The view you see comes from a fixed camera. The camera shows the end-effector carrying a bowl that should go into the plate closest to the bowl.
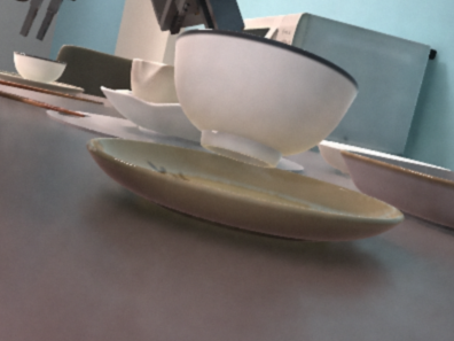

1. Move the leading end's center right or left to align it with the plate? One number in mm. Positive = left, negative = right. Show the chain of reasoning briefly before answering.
Leading end at [237, 156], plate at [242, 173]
Gap along the axis ≈ 11.4 mm
Pushed straight in, it lands at [233, 174]
Its miss has a component of 8.1 px left
Scale that way ≈ 1.61 px/mm
Offset = 8.1 / 1.61 = 5.0 mm
So: -5.0
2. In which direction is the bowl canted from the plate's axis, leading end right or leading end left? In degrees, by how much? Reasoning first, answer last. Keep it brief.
Leading end at [237, 156]
50 mm back along its center line: [261, 79]
If it were straight, that would be at [256, 75]
The difference has a component of 5.4 px right
At about 1.65 px/mm, that's 5.4 / 1.65 = 3.3 mm
Its upper end leans asin(3.3 / 50) = 4° that way, so its leading end points left
So: 4° left
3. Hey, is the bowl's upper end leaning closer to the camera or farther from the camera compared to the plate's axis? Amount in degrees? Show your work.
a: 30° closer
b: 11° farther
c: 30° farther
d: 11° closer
If it were straight, the bowl would be seen about 85° from end-on
It's seen about 96° from end-on
Its upper end leans 96 - 85 = 11° farther from the camera, so its leading end points closer to the camera
So: b
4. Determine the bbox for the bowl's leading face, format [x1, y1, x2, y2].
[200, 144, 275, 168]
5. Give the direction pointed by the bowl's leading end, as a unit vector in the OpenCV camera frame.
[-0.30, 0.95, -0.07]
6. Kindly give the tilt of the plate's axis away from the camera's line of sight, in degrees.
84
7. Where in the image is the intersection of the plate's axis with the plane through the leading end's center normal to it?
[246, 156]
